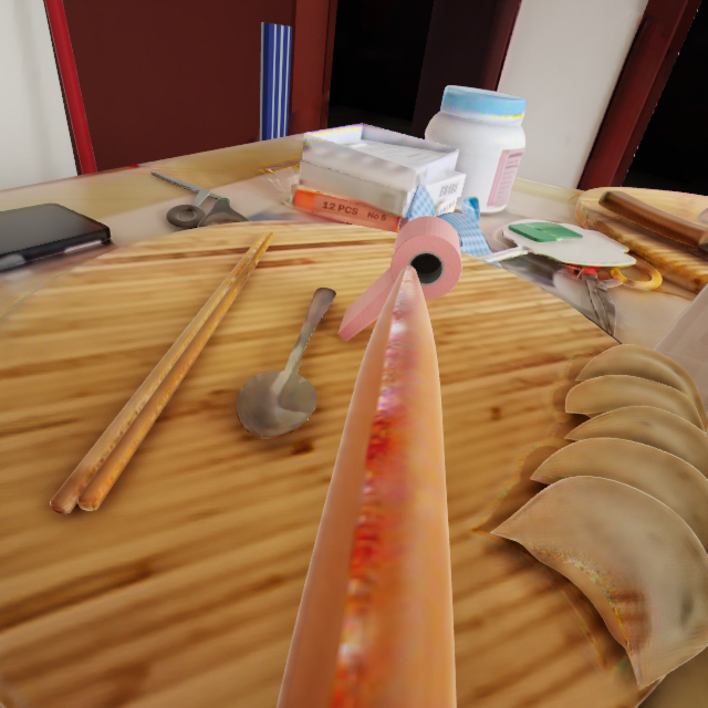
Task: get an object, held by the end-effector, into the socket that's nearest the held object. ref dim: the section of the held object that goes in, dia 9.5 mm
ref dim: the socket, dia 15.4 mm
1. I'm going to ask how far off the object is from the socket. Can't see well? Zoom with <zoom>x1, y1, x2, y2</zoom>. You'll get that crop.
<zoom>350, 210, 470, 330</zoom>
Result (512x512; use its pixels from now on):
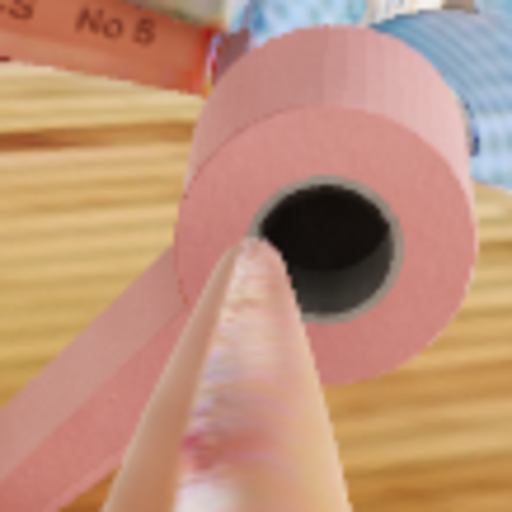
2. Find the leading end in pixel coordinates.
(252, 258)
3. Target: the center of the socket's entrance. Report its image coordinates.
(323, 251)
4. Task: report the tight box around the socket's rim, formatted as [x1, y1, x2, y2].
[254, 185, 393, 315]
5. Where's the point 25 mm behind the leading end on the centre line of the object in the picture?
(242, 359)
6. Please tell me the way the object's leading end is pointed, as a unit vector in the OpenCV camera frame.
[0.14, -0.54, 0.83]
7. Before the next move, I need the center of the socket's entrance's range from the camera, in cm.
22.8 cm
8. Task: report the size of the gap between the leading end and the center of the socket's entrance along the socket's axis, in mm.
10
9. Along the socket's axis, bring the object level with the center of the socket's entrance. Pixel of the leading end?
(256, 222)
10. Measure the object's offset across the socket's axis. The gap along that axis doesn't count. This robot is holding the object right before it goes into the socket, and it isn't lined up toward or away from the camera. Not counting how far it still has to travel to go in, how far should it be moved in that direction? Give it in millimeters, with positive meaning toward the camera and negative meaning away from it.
-3 mm
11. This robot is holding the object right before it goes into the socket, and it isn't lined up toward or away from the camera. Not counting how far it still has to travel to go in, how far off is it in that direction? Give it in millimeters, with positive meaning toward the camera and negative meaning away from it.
+3 mm
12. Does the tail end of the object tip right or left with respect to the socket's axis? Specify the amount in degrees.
0°
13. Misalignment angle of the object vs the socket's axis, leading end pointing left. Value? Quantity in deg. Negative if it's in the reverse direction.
0
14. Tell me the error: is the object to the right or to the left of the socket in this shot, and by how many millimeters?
To the left, 8 millimeters
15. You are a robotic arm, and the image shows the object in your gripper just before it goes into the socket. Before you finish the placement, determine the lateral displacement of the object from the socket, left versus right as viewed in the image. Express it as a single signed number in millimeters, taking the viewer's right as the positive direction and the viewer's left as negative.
-8 mm
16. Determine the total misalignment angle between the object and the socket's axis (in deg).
0
